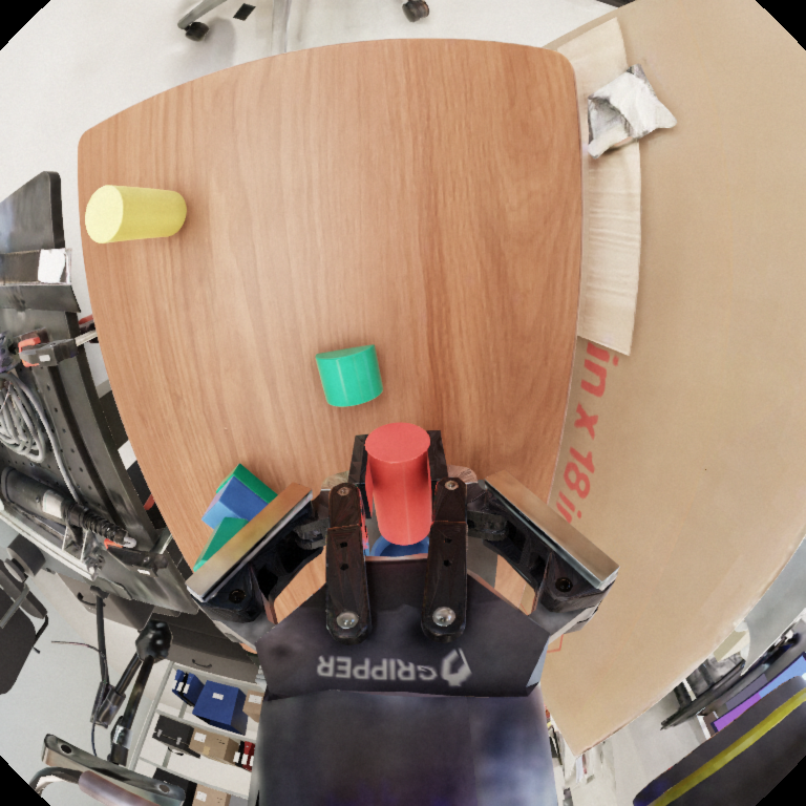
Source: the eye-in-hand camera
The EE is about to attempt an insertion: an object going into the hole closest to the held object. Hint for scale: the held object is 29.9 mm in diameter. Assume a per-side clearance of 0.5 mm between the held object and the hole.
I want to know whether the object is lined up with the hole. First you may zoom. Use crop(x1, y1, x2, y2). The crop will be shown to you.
crop(290, 400, 540, 650)
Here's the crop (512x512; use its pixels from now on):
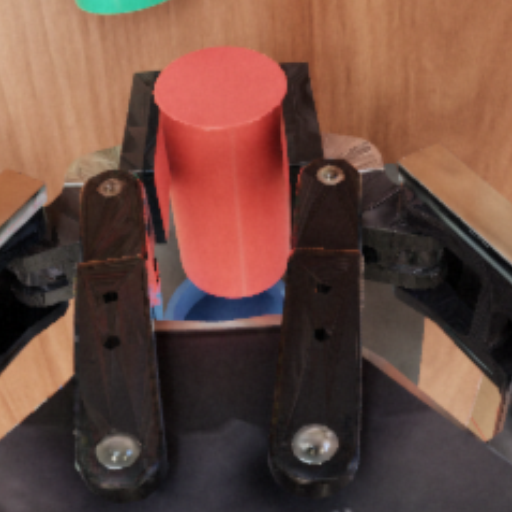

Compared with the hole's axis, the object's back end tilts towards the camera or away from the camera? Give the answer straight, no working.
away

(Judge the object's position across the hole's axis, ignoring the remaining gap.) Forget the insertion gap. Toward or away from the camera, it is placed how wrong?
Too far away from the camera

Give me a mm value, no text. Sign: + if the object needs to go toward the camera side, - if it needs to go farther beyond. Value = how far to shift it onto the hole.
16.9

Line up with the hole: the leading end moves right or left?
left

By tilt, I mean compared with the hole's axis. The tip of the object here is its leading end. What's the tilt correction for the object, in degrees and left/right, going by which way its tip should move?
6° right

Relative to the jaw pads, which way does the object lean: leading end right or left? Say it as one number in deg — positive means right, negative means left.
0

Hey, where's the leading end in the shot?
[235, 255]

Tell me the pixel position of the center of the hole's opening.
[229, 317]

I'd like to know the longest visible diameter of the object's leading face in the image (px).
108 px

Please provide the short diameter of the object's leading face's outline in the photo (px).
83 px

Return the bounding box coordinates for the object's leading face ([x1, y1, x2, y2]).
[181, 215, 289, 299]

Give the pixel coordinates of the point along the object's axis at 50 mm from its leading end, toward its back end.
[223, 120]

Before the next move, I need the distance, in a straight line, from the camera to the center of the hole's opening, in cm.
20.5 cm

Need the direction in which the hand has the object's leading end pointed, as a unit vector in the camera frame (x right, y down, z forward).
[0.06, 0.84, 0.54]

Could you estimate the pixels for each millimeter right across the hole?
3.8

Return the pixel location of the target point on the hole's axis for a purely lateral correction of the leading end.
[228, 313]

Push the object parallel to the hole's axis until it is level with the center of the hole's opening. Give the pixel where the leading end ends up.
[236, 260]
